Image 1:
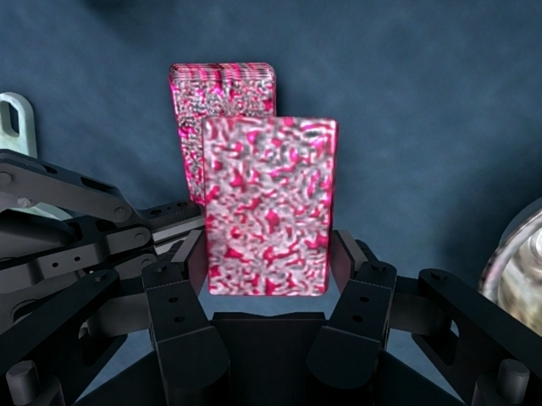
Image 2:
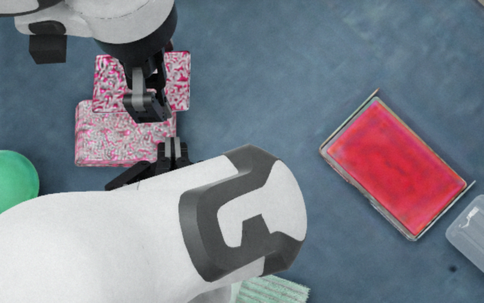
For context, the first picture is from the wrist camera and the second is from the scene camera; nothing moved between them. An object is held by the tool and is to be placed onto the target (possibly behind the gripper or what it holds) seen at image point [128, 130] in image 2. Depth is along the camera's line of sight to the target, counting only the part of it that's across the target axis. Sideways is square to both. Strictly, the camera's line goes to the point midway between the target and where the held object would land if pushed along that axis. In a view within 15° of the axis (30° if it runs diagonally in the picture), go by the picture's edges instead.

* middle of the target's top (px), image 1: (227, 154)
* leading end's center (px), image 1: (271, 212)
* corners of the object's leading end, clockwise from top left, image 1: (205, 118), (339, 119), (328, 292), (214, 292)
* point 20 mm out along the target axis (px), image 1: (218, 167)
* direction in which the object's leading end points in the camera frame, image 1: [0.00, -0.28, 0.96]
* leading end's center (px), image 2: (142, 82)
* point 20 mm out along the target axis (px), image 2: (129, 125)
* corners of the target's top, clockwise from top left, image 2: (81, 99), (176, 100), (176, 161), (80, 160)
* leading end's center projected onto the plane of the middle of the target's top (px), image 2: (141, 95)
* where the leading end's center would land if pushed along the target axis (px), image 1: (282, 175)

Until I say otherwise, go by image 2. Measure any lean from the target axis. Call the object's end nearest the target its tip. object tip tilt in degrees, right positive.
12

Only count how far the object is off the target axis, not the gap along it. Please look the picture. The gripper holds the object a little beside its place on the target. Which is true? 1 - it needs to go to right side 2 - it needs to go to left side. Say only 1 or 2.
2

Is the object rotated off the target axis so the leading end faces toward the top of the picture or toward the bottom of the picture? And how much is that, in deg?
down, 9°

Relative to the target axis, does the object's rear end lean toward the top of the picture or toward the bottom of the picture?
up

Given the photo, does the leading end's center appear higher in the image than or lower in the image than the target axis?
higher
